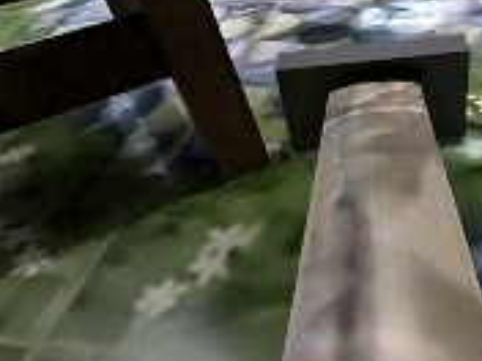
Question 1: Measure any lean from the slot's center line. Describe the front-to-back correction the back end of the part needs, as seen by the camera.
Leaning away from the camera
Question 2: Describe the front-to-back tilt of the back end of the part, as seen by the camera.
Leaning toward the camera
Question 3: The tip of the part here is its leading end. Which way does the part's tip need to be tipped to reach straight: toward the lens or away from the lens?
Toward the lens, by 11°.
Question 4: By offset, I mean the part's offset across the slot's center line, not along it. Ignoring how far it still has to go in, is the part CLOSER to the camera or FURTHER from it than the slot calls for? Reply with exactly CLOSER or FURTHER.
CLOSER
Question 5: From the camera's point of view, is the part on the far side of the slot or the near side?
The near side
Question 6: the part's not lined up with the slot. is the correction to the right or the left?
to the right
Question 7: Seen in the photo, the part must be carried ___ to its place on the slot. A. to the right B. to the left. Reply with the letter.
A
